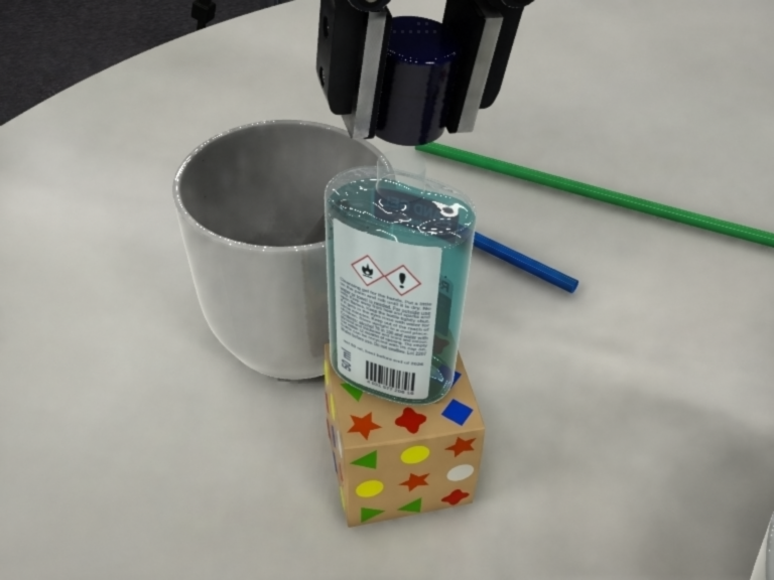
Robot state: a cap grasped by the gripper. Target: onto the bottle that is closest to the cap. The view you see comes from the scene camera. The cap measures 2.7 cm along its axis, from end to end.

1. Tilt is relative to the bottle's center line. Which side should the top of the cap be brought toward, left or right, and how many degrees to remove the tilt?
Left, 5°
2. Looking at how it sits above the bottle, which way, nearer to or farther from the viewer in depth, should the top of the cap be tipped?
Away from the viewer
